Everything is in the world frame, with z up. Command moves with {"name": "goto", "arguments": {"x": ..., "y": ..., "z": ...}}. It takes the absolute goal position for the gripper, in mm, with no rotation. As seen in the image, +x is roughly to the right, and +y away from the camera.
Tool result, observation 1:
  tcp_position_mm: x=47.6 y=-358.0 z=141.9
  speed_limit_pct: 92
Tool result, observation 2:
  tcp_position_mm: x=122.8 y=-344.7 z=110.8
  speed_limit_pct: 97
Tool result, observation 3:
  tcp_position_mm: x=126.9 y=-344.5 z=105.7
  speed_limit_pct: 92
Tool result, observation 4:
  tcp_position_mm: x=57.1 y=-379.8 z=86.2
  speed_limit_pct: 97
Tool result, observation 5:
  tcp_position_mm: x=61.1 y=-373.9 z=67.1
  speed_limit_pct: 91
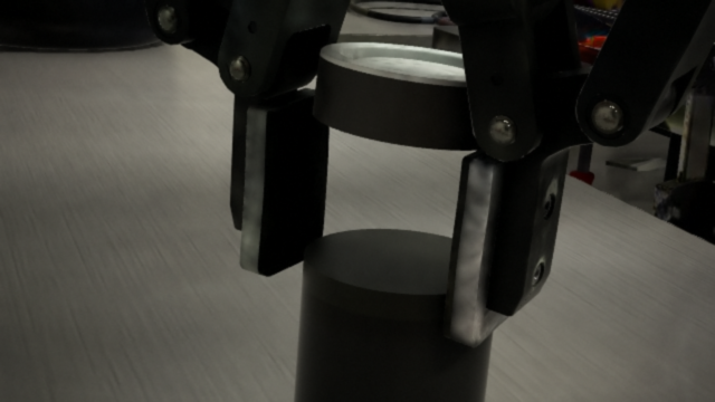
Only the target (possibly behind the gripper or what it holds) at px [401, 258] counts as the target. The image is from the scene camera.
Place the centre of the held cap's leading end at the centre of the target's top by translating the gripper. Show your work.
Now at x=61.1 y=-373.9 z=67.1
Move by x=-0.3 y=-4.5 z=-27.2
x: 61.1 - 0.3 = 60.8
y: -373.9 - 4.5 = -378.4
z: 67.1 - 27.2 = 39.9
So: {"name": "goto", "arguments": {"x": 60.8, "y": -378.4, "z": 39.9}}
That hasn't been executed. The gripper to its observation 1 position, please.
{"name": "goto", "arguments": {"x": 47.6, "y": -358.0, "z": 141.9}}
